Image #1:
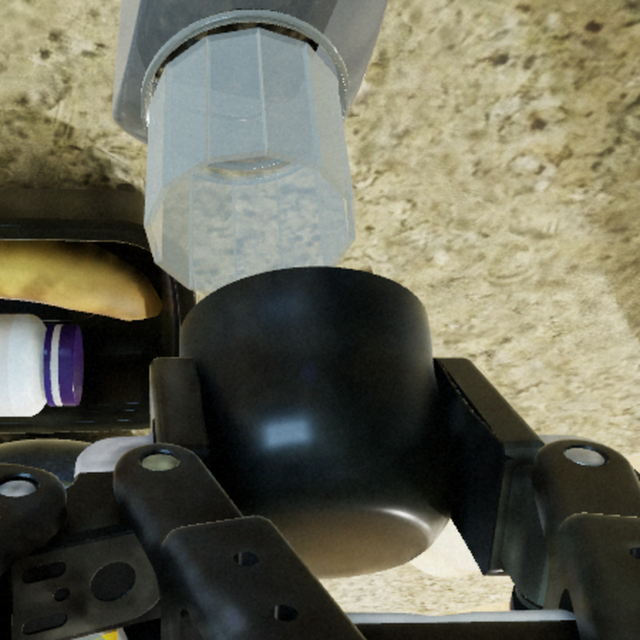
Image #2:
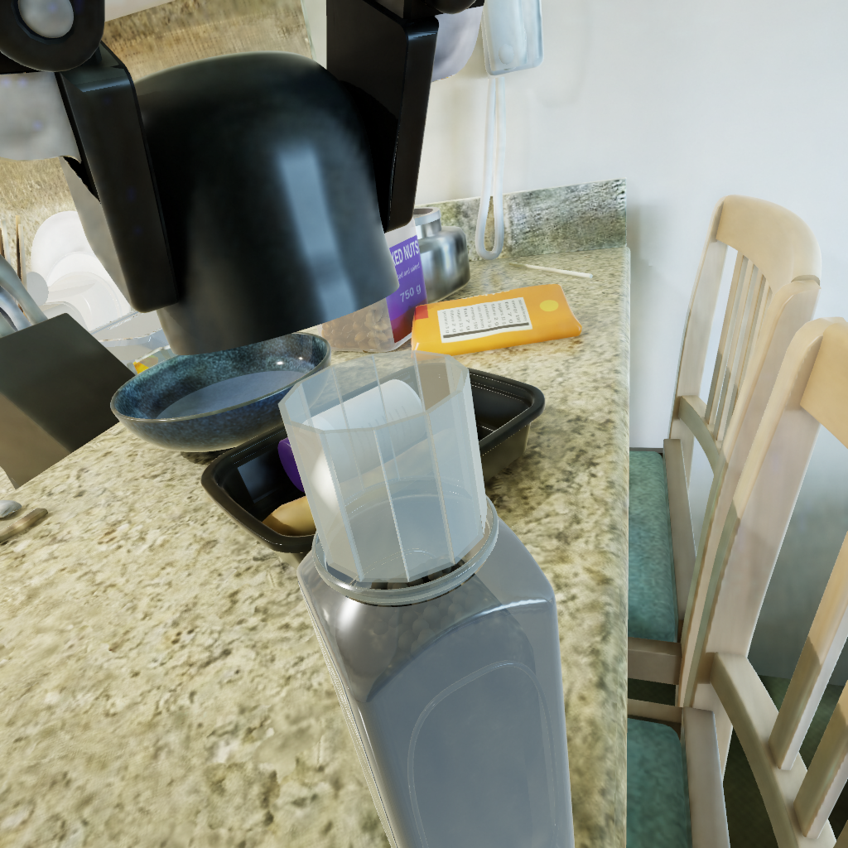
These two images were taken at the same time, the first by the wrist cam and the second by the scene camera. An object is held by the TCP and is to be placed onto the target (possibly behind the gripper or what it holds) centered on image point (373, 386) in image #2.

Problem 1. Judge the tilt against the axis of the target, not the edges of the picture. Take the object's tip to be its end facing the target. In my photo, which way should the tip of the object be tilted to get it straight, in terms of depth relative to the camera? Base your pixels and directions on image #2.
Away from the camera

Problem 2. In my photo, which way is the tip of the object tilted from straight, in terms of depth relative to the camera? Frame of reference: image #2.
Toward the camera

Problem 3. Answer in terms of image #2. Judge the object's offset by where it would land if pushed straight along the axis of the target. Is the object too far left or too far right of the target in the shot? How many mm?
Left, 13.2 mm

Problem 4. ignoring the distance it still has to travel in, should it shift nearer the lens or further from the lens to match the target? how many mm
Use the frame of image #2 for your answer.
nearer the lens, 4.7 mm

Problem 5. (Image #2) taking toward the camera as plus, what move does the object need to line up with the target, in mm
+4.7 mm

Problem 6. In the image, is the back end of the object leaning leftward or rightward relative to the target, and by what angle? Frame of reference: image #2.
Leftward, 4°

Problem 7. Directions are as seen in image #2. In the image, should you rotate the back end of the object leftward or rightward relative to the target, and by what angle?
Rightward, 4°
